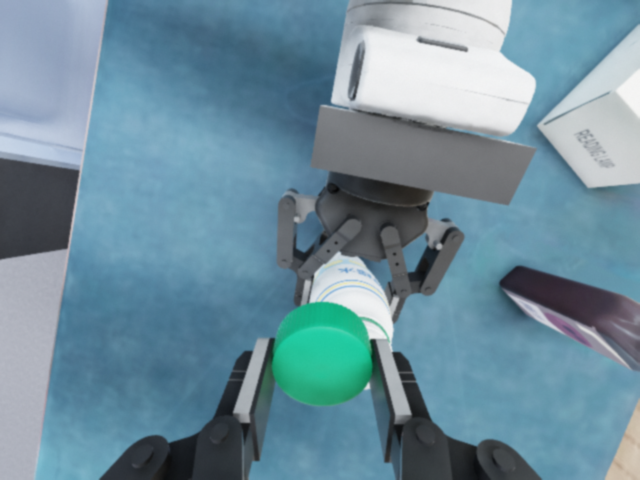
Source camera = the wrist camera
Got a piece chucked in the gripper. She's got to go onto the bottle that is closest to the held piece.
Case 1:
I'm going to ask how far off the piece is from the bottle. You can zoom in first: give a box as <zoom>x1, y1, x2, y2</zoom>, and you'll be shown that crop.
<zoom>210, 170, 470, 430</zoom>
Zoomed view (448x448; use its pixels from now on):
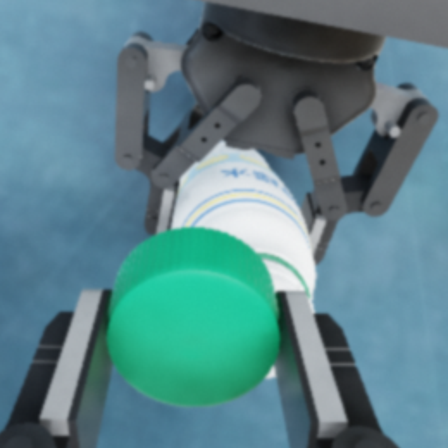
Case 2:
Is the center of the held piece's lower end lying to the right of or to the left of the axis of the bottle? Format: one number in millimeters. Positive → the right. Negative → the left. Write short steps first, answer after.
Leading end at (193, 295), bottle at (261, 329)
Gap along the axis ≈ 23.3 mm
Pushed straight on, it lands at (193, 260)
Its miss has a component of 57.0 px to the left
Scale that way ≈ 3.2 px/mm
Offset = 57.0 / 3.2 = 17.8 mm
Answer: -17.8
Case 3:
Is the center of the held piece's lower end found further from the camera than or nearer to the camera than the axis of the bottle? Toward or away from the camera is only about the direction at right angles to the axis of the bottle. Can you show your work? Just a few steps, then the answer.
Leading end at (193, 295), bottle at (261, 329)
Gap along the axis ≈ 23.3 mm
Pushed straight on, it lands at (193, 260)
Its miss has a component of 77.4 px nearer to the camera
Scale that way ≈ 3.05 px/mm
Offset = 77.4 / 3.05 = 25.4 mm
Answer: Nearer
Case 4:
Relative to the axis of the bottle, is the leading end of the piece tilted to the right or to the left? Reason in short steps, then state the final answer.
Leading end at (193, 295)
10 mm back along its center line: (193, 322)
If it were straight, that would be at (193, 314)
The difference has a component of 1.6 px to the left
At about 4.1 px/mm, that's 1.6 / 4.1 = 0.4 mm
Its back end leans asin(0.4 / 10) = 2° that way, so its leading end points to the right
Answer: Right
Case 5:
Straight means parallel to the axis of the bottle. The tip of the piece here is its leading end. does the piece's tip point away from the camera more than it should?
no
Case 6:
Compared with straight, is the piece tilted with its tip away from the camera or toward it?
It's tilted with its tip toward the camera.
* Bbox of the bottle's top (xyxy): [207, 277, 316, 380]
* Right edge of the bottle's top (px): (316, 322)
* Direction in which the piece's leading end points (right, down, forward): [0.02, -0.33, 0.94]
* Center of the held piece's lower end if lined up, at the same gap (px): (273, 375)
